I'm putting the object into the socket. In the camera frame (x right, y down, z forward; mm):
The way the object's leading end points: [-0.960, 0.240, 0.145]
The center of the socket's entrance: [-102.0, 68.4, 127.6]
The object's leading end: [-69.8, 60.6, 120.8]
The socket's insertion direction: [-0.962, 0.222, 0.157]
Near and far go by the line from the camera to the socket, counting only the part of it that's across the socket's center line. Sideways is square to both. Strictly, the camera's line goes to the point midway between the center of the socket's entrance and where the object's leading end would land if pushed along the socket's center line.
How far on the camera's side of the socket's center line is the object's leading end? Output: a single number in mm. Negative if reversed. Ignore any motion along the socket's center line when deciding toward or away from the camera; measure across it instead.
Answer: 1.6

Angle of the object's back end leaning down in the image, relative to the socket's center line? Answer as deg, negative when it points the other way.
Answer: -1

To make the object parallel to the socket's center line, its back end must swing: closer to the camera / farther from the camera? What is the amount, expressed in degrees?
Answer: 0°
